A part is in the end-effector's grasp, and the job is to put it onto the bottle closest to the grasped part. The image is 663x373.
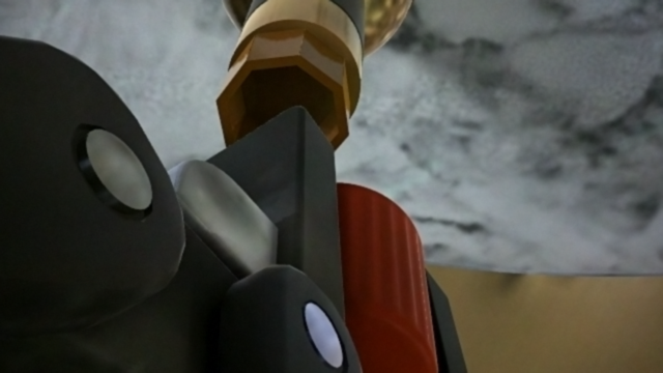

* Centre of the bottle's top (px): (283, 118)
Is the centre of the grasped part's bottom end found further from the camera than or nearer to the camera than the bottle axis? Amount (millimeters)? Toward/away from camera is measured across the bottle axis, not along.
9 mm further
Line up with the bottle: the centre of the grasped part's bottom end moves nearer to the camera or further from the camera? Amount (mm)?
9 mm nearer
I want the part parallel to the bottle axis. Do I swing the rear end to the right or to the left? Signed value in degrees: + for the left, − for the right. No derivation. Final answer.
4
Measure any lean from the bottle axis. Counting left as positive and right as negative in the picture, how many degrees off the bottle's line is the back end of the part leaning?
-4°
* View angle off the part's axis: 34°
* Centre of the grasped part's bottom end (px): (330, 266)
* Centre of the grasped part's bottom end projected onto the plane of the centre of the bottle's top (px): (335, 185)
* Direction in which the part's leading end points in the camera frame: [-0.05, -0.46, 0.89]
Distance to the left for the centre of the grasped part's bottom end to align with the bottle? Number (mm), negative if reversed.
9
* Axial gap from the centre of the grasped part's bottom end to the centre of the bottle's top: 20 mm
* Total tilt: 5°
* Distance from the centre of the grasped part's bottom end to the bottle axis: 13 mm
